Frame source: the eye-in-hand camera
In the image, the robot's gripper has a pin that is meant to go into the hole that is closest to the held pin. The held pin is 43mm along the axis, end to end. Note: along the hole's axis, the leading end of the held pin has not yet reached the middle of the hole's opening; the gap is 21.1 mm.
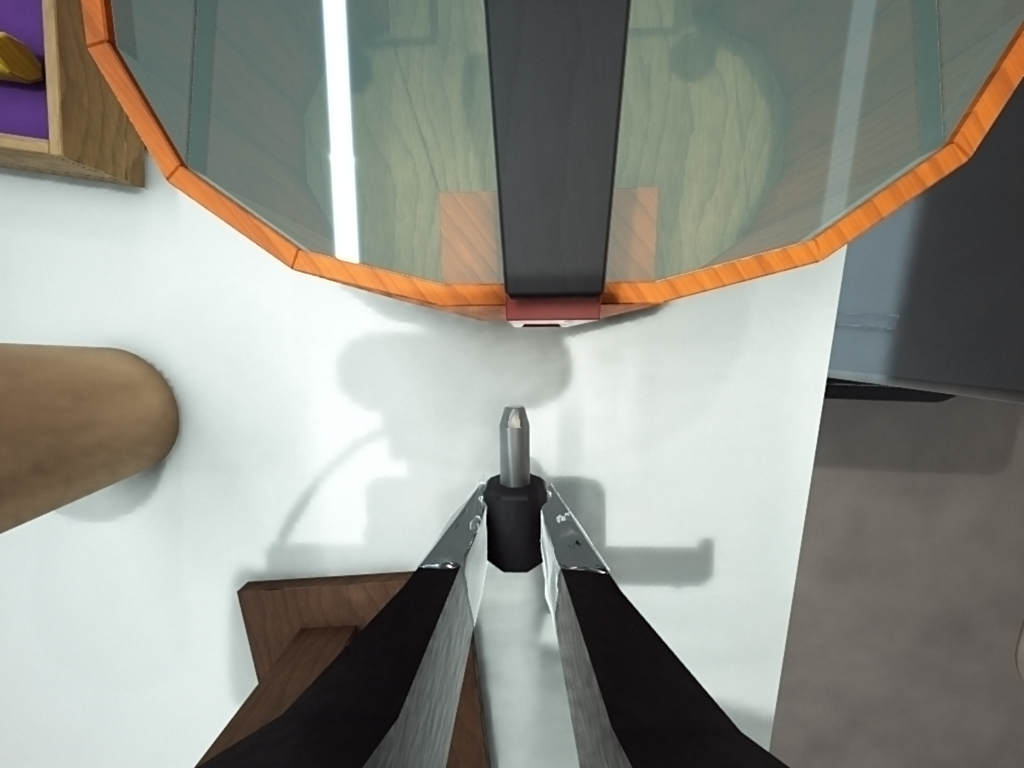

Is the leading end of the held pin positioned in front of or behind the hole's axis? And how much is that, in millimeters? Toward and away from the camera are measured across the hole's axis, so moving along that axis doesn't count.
Unclear from this view: probably between 16 mm in front and 5 mm behind. A closer look or another angle would help.
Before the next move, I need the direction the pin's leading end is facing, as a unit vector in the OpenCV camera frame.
[-0.01, -0.99, -0.12]
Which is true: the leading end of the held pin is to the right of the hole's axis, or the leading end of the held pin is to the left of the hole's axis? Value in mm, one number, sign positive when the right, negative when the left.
-8
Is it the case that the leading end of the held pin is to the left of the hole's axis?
Yes
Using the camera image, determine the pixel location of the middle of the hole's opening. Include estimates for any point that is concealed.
(543, 325)
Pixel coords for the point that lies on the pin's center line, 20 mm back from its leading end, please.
(515, 477)
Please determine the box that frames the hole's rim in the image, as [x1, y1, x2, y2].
[522, 323, 570, 326]
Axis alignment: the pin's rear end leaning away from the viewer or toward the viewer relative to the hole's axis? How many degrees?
Toward, 2 degrees
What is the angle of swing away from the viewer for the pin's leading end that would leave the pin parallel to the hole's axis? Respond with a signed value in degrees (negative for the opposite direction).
-2
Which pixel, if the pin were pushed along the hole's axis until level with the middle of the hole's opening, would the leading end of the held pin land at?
(513, 325)
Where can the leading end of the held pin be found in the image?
(514, 405)
